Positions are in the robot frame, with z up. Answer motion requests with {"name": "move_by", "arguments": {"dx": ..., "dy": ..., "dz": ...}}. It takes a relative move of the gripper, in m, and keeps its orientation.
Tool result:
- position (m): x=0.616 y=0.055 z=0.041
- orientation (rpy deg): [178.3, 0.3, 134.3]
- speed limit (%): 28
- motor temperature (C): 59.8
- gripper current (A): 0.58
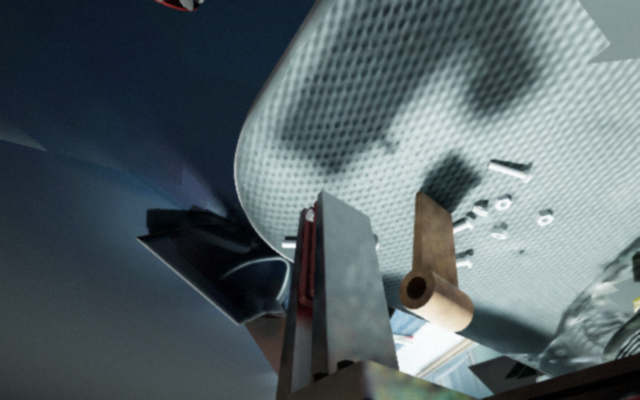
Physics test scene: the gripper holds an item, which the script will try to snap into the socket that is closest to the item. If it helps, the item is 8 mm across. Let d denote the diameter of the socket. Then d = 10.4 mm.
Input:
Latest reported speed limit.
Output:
28%
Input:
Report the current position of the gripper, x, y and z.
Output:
x=0.616 y=0.055 z=0.041
